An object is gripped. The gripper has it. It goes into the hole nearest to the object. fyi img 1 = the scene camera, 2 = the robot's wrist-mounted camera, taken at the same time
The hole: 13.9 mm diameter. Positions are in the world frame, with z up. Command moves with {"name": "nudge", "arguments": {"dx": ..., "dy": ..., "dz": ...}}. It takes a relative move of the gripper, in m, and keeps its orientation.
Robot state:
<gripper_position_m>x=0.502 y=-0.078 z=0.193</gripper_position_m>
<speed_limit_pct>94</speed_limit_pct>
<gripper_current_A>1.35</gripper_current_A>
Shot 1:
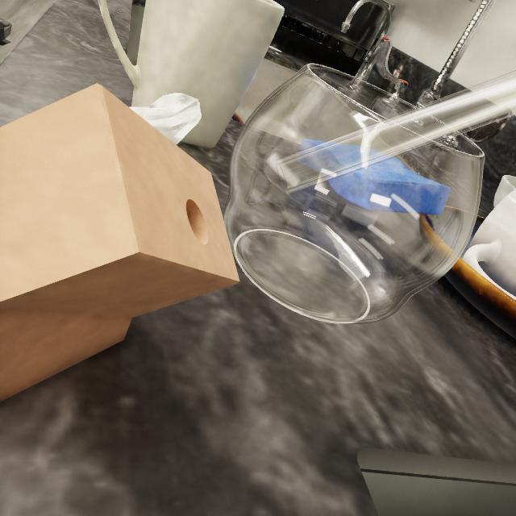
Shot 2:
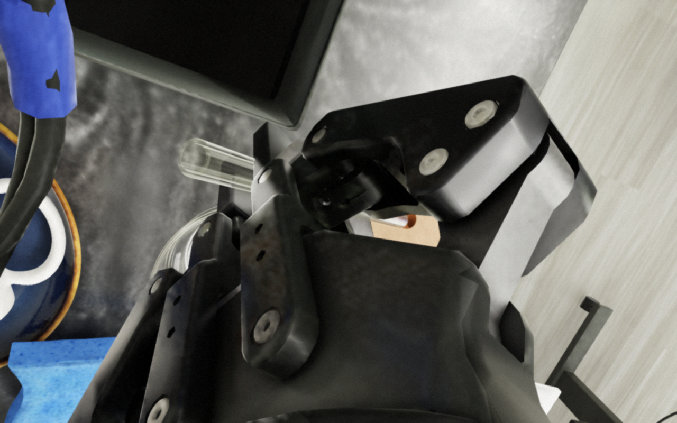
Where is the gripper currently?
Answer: x=0.502 y=-0.078 z=0.193

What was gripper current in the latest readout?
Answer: 1.35 A
